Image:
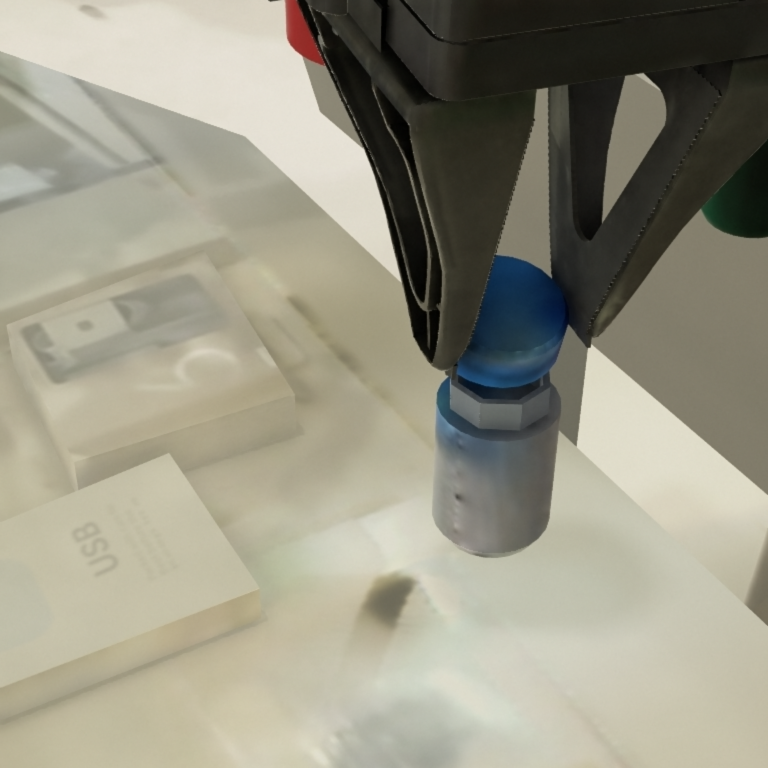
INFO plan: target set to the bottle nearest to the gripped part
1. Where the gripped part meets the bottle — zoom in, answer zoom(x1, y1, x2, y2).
zoom(360, 200, 590, 430)
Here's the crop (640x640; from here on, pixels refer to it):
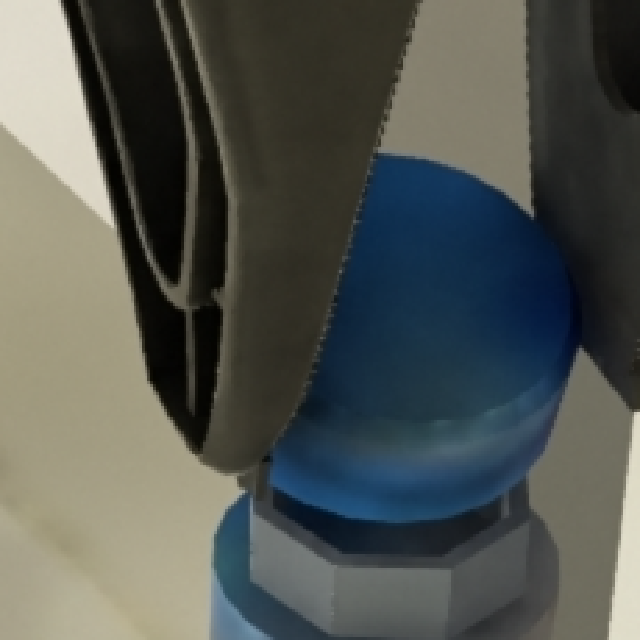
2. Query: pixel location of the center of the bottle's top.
[389, 479]
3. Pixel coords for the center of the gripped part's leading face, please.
[376, 374]
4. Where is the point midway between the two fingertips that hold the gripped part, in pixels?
[413, 375]
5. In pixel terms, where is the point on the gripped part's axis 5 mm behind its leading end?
[387, 329]
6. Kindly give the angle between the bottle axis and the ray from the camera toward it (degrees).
52
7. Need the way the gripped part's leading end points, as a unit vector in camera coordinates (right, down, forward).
[-0.11, 0.60, 0.79]
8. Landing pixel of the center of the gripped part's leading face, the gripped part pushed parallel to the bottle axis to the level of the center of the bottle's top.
[370, 453]
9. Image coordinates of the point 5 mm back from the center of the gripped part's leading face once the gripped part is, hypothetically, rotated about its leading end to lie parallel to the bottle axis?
[380, 317]
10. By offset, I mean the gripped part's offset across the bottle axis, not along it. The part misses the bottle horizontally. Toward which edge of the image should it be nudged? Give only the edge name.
right
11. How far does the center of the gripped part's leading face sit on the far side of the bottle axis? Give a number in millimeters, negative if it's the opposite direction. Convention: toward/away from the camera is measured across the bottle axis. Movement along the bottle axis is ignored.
2.9
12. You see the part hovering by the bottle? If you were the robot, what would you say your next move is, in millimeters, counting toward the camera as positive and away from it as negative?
+2.9 mm
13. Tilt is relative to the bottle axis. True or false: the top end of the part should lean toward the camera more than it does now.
False
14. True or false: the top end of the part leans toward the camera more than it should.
True
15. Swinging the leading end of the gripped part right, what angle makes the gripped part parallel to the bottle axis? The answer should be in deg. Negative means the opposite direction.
7
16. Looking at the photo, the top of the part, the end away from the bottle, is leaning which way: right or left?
right
